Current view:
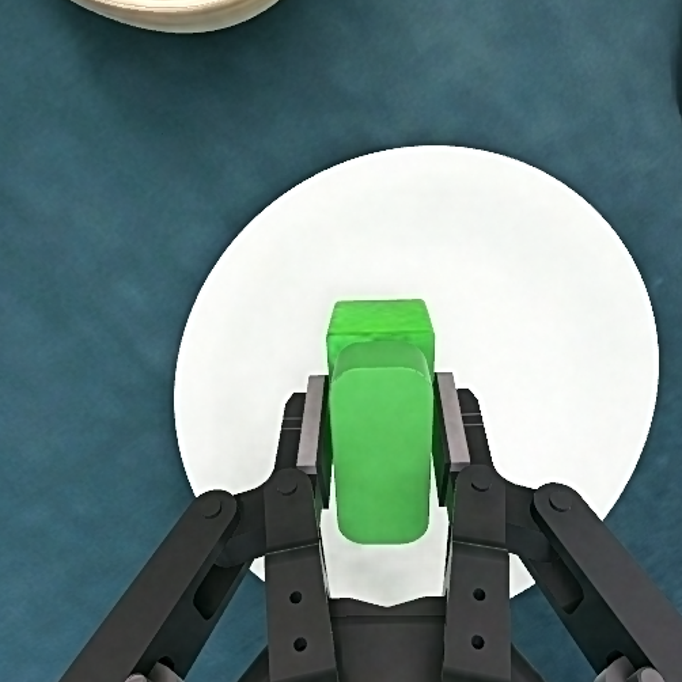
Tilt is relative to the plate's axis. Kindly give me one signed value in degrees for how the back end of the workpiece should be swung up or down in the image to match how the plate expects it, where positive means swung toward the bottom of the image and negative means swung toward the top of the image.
-13°

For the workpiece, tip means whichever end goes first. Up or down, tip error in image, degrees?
Up 13°

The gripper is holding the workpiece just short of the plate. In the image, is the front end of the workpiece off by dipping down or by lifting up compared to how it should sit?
up

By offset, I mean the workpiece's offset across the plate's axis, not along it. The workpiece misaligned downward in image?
No

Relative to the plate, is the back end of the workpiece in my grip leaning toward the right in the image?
No

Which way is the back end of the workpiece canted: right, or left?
It's canted left.

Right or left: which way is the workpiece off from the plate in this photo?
It's off to the left.

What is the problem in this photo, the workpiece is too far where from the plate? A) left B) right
A

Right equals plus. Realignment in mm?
23.9 mm
